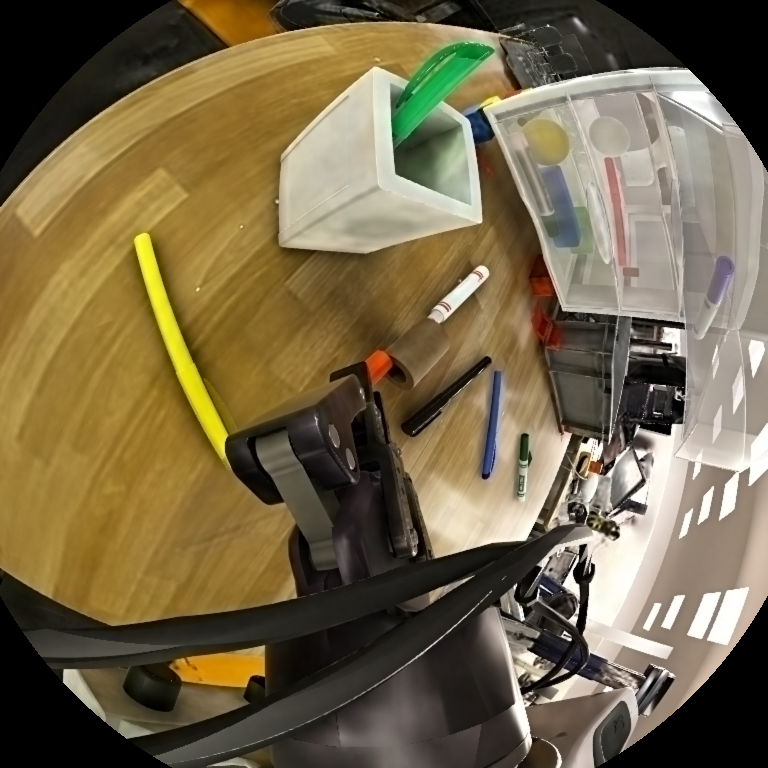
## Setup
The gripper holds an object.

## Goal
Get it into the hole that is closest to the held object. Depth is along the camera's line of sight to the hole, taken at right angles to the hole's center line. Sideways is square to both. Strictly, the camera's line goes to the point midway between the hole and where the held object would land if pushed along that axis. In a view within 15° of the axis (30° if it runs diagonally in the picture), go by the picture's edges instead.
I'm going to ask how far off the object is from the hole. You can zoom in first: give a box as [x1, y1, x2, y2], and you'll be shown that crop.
[340, 310, 440, 410]
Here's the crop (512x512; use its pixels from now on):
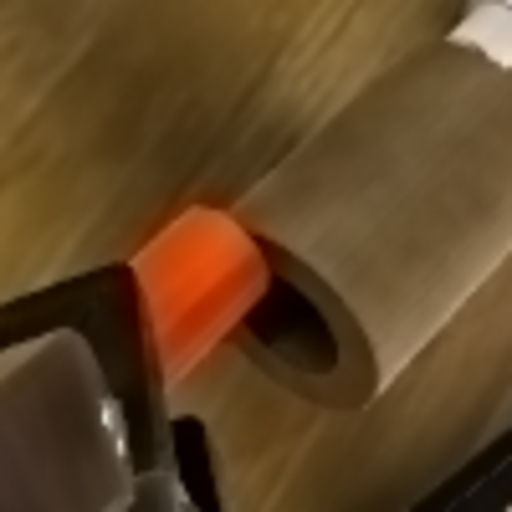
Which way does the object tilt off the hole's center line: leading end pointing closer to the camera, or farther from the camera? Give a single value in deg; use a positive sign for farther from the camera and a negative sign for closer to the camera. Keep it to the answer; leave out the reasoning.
0.0
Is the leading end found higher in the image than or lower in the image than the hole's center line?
Higher
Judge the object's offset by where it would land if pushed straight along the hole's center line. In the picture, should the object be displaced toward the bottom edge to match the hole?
Yes
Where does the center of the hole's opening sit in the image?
[284, 321]
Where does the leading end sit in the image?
[226, 251]
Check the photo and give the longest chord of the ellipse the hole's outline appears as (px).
136 px
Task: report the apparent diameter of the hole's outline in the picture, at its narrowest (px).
64 px
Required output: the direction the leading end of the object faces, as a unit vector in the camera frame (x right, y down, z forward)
[0.64, -0.64, 0.42]
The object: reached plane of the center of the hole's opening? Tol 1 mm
Yes
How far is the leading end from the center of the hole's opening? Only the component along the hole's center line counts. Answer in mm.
0.1 mm
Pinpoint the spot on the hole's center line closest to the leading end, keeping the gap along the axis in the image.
[283, 322]
